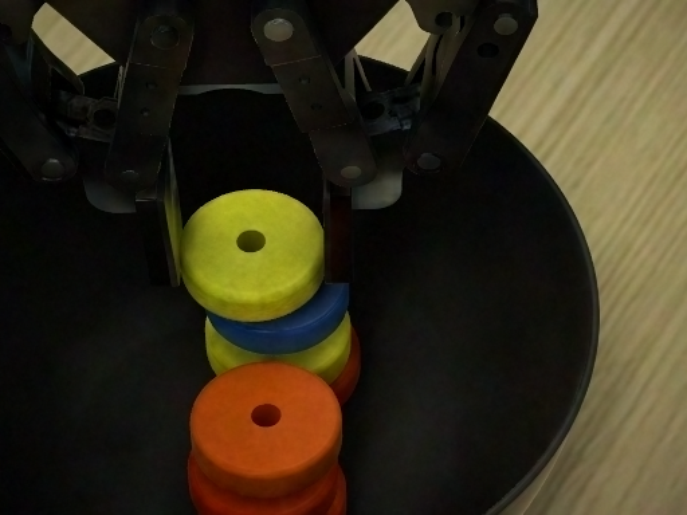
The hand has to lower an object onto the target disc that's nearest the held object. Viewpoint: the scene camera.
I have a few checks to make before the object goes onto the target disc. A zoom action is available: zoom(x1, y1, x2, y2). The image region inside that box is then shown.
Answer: zoom(60, 80, 440, 460)
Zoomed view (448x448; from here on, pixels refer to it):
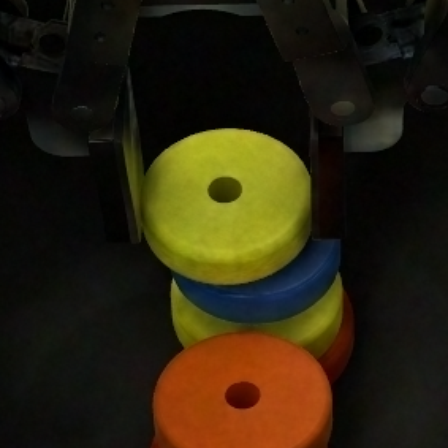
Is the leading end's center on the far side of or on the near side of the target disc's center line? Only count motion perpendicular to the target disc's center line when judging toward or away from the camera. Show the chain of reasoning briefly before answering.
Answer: Leading end at (228, 220), target disc at (254, 229)
Gap along the axis ≈ 5.0 mm
Pushed straight on, it lands at (229, 235)
Its miss has a component of 4.6 px to the near side
Scale that way ≈ 3.58 px/mm
Offset = 4.6 / 3.58 = 1.3 mm
=> near side
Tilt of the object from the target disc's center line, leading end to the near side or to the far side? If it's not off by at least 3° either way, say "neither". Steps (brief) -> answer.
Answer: Leading end at (228, 220)
10 mm back along its center line: (225, 191)
If it were straight, that would be at (227, 190)
The difference has a component of 0.4 px to the near side
At about 3.61 px/mm, that's 0.4 / 3.61 = 0.1 mm
Its back end leans asin(0.1 / 10) = 1° that way, so its leading end points to the far side
=> neither
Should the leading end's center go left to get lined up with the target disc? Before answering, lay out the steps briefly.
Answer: Leading end at (228, 220), target disc at (254, 229)
Gap along the axis ≈ 5.0 mm
Pushed straight on, it lands at (229, 235)
Its miss has a component of 25.2 px left
Scale that way ≈ 4.62 px/mm
Offset = 25.2 / 4.62 = 5.5 mm
=> no
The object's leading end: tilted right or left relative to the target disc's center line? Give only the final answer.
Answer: right
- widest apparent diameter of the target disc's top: 171 px
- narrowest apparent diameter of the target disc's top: 132 px
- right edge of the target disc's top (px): (340, 226)
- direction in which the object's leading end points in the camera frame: [0.03, 0.63, 0.78]
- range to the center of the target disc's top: 65.5 cm
